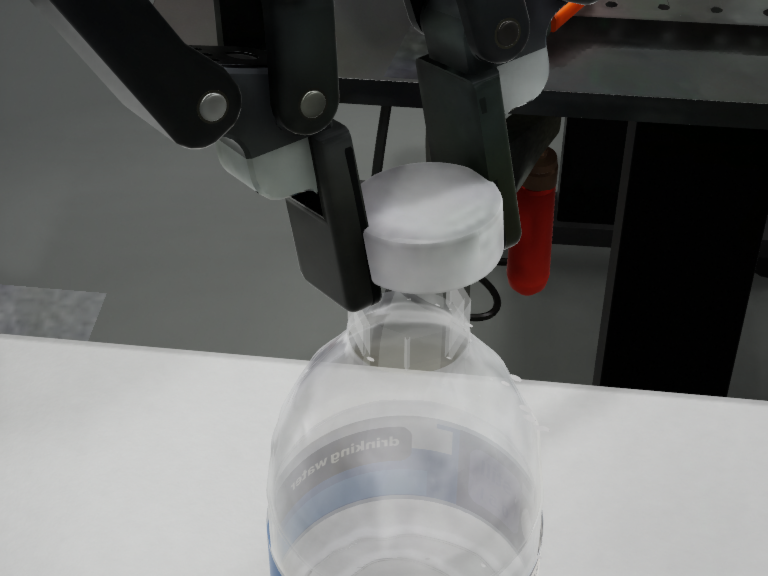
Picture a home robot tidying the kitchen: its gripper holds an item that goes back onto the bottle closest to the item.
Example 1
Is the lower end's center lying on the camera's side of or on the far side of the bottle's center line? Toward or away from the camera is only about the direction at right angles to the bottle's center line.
far side

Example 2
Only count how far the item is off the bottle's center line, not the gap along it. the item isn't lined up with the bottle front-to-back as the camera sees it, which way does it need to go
forward, toward the camera

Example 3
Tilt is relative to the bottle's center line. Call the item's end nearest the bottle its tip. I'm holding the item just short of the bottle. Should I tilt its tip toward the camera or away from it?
Away from the camera.

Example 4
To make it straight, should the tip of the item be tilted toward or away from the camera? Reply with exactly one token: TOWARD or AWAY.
AWAY

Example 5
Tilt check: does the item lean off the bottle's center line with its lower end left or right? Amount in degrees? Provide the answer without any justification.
right, 4°

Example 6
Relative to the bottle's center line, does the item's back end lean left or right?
left
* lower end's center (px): (427, 252)
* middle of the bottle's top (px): (408, 298)
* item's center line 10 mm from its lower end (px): (425, 208)
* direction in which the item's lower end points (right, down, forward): [0.07, 0.81, 0.58]
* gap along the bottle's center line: 9.9 mm
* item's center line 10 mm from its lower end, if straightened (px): (428, 211)
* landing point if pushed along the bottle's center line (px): (426, 290)
